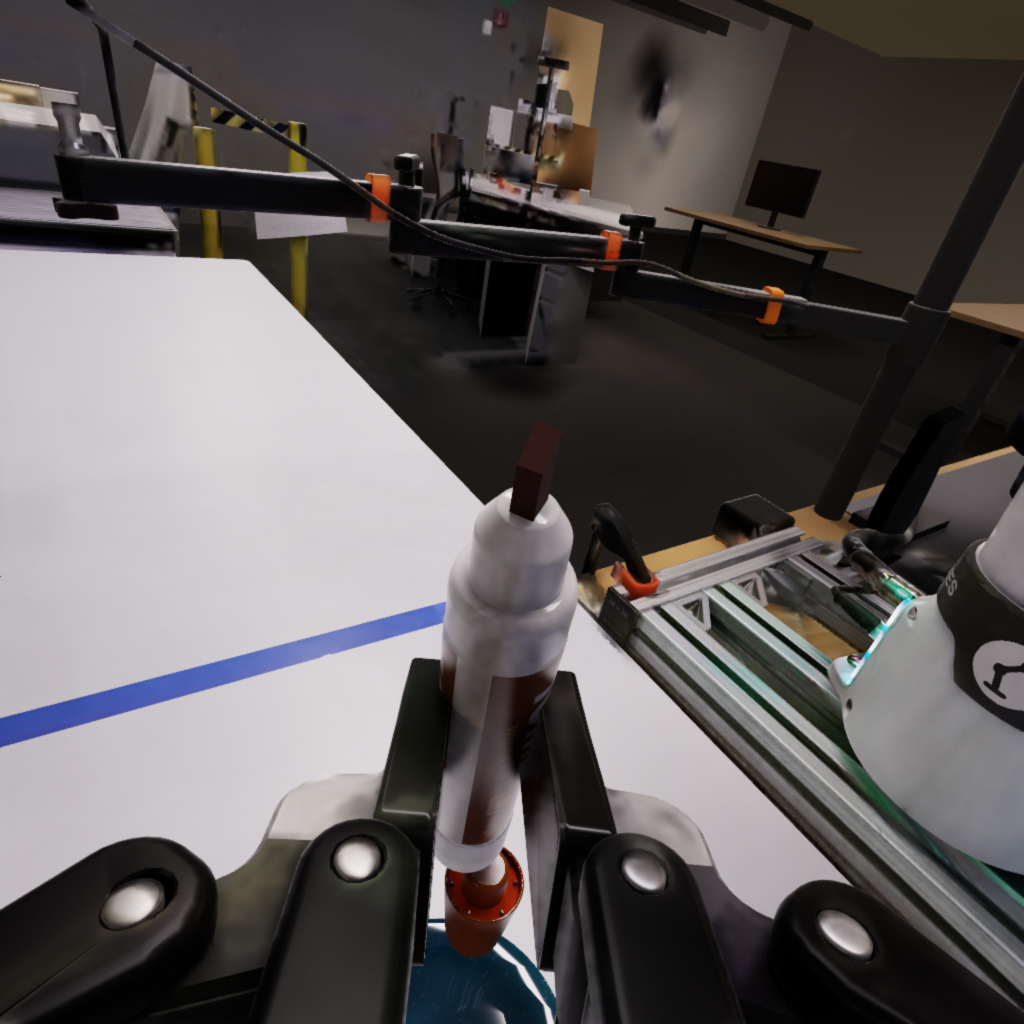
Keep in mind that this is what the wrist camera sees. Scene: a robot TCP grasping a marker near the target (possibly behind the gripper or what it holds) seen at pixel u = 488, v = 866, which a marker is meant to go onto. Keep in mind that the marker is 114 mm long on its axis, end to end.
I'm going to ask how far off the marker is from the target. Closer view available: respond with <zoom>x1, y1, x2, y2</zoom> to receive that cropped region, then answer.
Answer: <zoom>320, 650, 600, 930</zoom>
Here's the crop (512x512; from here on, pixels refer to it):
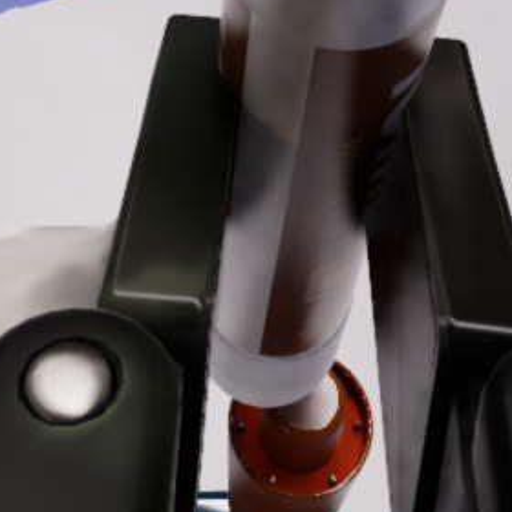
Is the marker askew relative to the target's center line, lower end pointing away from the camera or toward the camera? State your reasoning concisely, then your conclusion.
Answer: If it were straight, the marker would be seen about 31° from end-on
It's seen about 19° from end-on
Its upper end leans 31 - 19 = 12° toward the camera, so its lower end points away from the camera
Answer: away
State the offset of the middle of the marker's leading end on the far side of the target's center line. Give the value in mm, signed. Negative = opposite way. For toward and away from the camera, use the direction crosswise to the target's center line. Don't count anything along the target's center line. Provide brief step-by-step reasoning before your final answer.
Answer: Lower end at (268, 328), target at (307, 396)
Gap along the axis ≈ 7.4 mm
Pushed straight on, it lands at (261, 361)
Its miss has a component of 22.2 px away from the camera
Scale that way ≈ 7.74 px/mm
Offset = 22.2 / 7.74 = 2.9 mm
Answer: +2.9
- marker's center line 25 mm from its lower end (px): (283, 247)
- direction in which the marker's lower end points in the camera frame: [-0.12, 0.71, 0.69]
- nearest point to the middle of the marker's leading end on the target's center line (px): (315, 364)
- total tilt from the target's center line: 12 degrees
